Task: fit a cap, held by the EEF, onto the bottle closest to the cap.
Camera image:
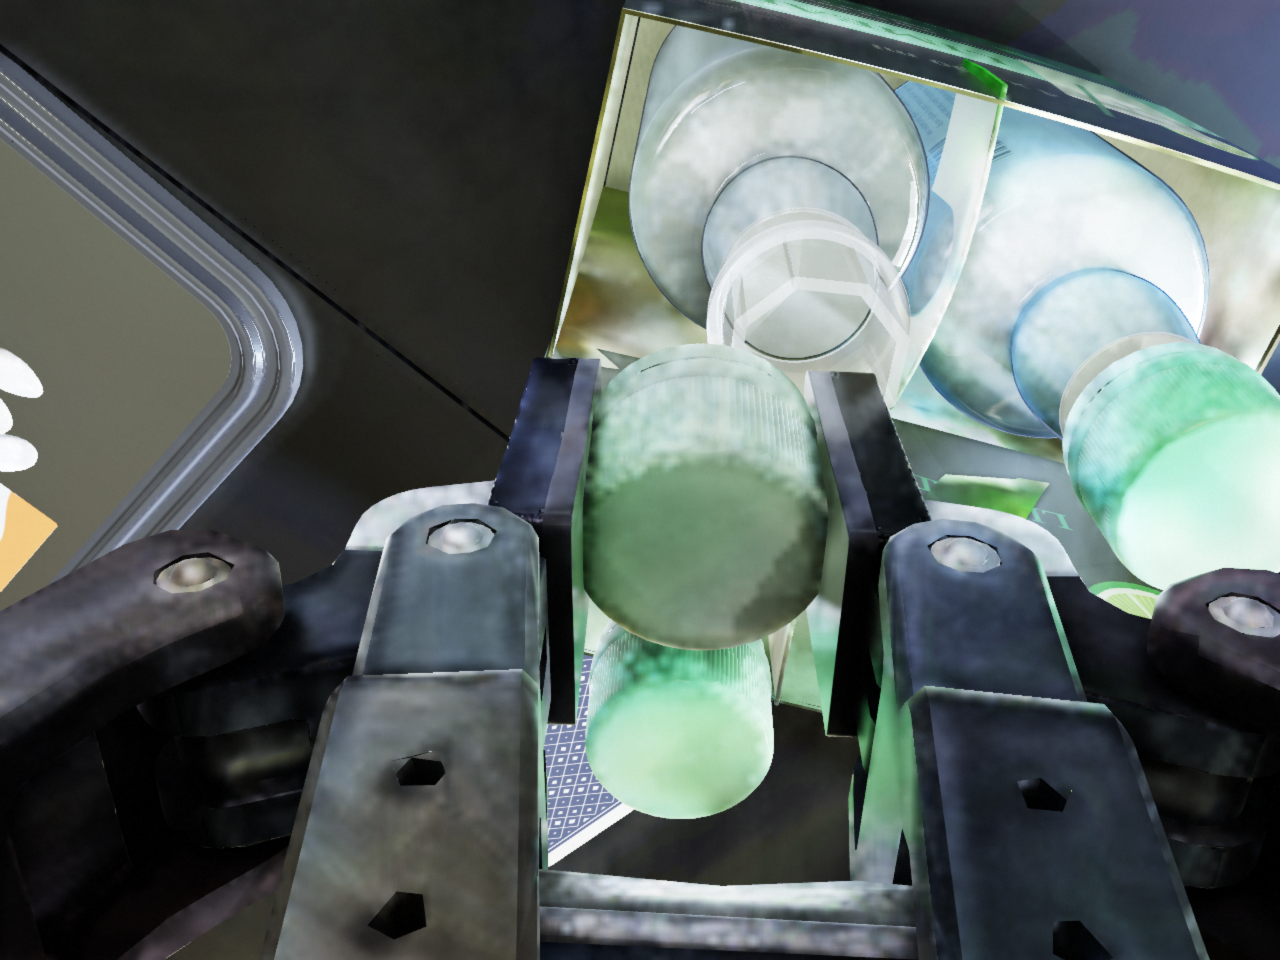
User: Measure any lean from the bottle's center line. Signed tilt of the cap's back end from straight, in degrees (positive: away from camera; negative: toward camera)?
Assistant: +5°
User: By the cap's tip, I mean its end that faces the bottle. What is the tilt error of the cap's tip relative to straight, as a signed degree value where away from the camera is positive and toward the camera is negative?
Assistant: -5°
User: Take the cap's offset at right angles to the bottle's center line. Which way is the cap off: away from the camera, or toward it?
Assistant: away
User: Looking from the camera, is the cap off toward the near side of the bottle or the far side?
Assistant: Far side
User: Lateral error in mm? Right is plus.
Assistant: -14 mm
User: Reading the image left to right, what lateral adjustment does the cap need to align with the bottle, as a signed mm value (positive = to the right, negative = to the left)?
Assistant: +14 mm
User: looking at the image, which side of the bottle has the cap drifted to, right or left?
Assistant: left
